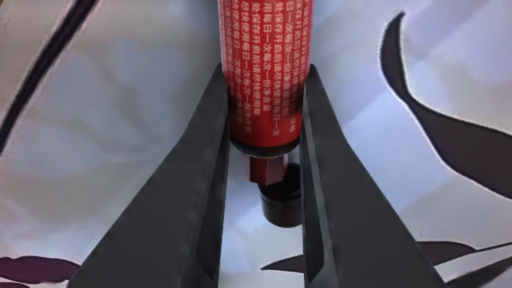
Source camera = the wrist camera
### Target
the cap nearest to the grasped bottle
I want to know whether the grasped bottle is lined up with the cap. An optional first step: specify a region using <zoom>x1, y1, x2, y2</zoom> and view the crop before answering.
<zoom>130, 0, 350, 220</zoom>
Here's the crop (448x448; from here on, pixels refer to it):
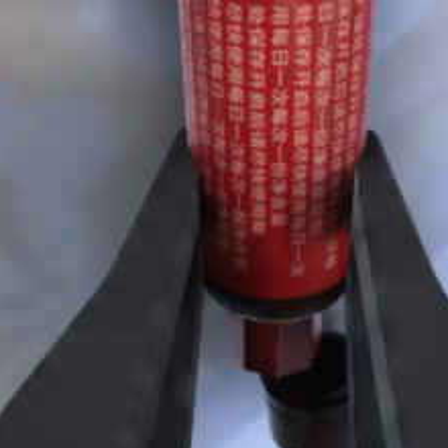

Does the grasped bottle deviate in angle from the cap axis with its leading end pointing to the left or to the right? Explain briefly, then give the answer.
Leading end at (274, 346)
50 mm back along its center line: (277, 68)
If it were straight, that would be at (233, 73)
The difference has a component of 43.8 px to the right
At about 7.45 px/mm, that's 43.8 / 7.45 = 5.9 mm
Its rear end leans asin(5.9 / 50) = 7° that way, so its leading end points to the left
Final answer: Left

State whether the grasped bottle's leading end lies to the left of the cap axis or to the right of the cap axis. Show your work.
Leading end at (274, 346), cap at (315, 364)
Gap along the axis ≈ 6.3 mm
Pushed straight in, it lands at (278, 373)
Its miss has a component of 37.6 px to the left
Scale that way ≈ 5.7 px/mm
Offset = 37.6 / 5.7 = 6.6 mm
Final answer: Left

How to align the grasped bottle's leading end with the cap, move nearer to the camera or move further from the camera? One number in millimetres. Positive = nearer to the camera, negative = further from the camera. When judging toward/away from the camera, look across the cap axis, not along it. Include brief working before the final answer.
Leading end at (274, 346), cap at (315, 364)
Gap along the axis ≈ 6.3 mm
Pushed straight in, it lands at (278, 373)
Its miss has a component of 4.6 px nearer to the camera
Scale that way ≈ 3.96 px/mm
Offset = 4.6 / 3.96 = 1.2 mm
Final answer: -1.2

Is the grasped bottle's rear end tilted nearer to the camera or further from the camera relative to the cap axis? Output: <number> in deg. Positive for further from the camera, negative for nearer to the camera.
0
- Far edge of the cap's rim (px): (311, 335)
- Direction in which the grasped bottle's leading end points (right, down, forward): [0.01, 0.79, 0.62]
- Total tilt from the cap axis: 7°
